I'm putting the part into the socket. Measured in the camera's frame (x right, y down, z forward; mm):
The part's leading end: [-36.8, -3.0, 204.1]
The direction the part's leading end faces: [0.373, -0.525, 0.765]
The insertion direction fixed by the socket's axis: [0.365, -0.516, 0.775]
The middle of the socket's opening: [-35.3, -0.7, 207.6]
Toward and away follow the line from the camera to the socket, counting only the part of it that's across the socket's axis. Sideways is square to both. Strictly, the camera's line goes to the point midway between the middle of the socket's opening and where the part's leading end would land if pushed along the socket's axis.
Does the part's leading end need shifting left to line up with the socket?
No
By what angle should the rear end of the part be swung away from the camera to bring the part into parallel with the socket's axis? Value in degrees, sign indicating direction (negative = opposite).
-1
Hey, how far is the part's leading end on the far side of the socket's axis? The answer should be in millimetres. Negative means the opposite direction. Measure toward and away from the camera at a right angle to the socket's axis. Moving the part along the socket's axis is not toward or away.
-2.5
